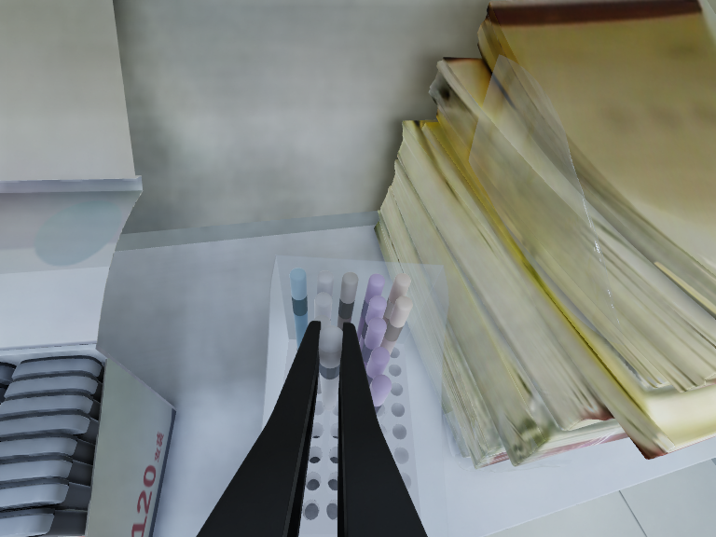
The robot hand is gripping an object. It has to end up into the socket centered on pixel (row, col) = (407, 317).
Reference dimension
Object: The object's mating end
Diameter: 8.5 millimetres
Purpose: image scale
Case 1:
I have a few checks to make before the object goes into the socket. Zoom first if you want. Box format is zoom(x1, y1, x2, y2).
zoom(280, 360, 380, 460)
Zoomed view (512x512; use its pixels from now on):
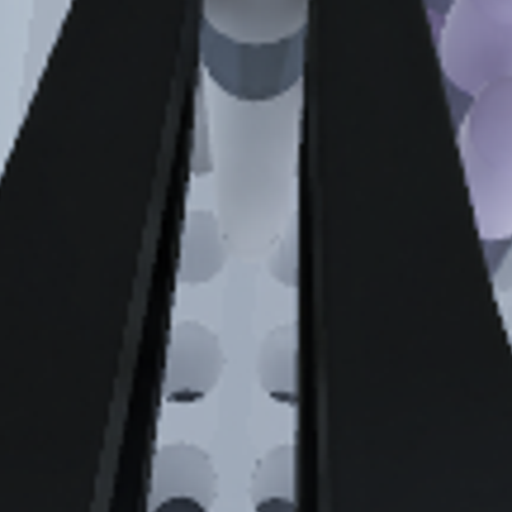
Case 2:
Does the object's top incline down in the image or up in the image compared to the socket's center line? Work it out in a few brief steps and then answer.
Leading end at [251, 227]
50 mm back along its center line: [253, 155]
If it were straight, that would be at [266, 90]
The difference has a component of 64.3 px down in the image
At about 9.83 px/mm, that's 64.3 / 9.83 = 6.5 mm
Its top leans asin(6.5 / 50) = 7° that way, so its leading end points up in the image
Answer: Down
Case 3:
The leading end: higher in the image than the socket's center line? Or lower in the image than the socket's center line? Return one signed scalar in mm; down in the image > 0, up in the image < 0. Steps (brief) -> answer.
Leading end at [251, 227], socket at [193, 245]
Gap along the axis ≈ 8.1 mm
Pushed straight in, it lands at [249, 244]
Its miss has a component of 2.1 px up in the image
Scale that way ≈ 8.06 px/mm
Offset = 2.1 / 8.06 = 0.3 mm
Answer: -0.3
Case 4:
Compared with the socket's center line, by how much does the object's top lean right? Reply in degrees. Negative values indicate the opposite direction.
-1
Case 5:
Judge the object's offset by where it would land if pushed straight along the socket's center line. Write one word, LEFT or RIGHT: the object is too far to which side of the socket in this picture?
RIGHT
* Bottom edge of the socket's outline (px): [190, 284]
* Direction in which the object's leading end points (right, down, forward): [-0.08, 0.50, 0.86]
